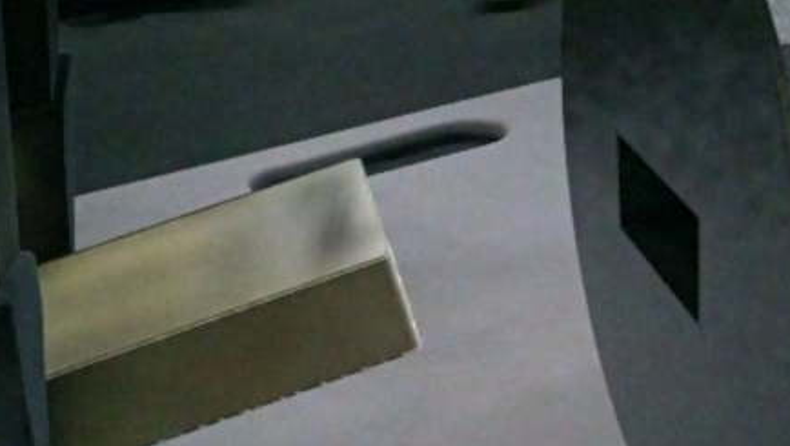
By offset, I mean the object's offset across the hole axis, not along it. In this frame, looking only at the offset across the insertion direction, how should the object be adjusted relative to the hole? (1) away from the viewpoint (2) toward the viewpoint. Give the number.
1
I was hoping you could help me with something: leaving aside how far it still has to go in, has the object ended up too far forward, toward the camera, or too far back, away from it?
forward
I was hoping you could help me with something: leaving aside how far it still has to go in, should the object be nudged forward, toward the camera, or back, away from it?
back
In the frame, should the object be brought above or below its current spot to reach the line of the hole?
Below
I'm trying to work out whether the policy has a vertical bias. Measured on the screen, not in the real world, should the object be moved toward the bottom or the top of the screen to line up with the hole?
Bottom
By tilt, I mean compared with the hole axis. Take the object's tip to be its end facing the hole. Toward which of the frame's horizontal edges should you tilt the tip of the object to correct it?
Toward the bottom edge
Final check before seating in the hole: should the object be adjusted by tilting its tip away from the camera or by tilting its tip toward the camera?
It should be adjusted by tilting its tip 5° away from the camera.
